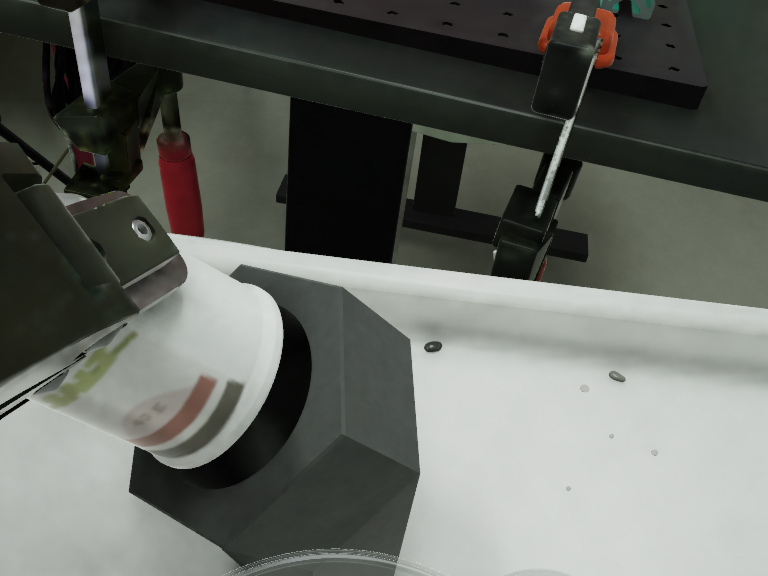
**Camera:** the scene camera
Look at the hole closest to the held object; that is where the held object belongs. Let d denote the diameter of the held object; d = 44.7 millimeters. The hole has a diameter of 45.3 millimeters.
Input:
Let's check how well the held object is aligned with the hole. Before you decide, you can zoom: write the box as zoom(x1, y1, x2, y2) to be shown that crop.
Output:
zoom(40, 166, 450, 576)
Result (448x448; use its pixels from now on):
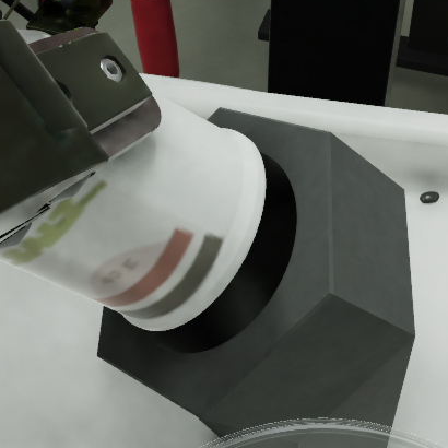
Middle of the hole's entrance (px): x=209, y=245
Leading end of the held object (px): x=193, y=228
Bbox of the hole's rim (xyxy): [130, 148, 296, 352]
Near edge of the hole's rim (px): x=280, y=281
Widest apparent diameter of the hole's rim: 219 px
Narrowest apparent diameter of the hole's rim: 147 px
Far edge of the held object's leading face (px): x=146, y=206
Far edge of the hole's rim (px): x=148, y=215
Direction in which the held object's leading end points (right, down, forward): [0.63, 0.45, 0.63]
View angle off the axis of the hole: 47°
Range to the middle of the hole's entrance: 17.8 cm
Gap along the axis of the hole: 3.9 mm
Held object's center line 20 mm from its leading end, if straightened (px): x=122, y=193
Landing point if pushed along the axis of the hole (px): x=205, y=234
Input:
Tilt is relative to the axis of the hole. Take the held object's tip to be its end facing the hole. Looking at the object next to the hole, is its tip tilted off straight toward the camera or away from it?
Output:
Its tip is tilted off toward the camera.
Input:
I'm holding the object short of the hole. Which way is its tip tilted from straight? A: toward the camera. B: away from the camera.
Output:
A
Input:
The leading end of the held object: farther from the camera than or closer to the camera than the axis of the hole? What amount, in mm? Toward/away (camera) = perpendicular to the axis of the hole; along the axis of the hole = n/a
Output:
Farther, 2.7 mm
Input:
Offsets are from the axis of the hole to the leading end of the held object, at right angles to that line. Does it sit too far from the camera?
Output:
Yes.
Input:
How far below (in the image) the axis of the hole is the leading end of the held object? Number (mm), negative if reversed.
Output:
-1.6
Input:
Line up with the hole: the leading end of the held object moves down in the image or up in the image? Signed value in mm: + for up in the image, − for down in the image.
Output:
-1.6
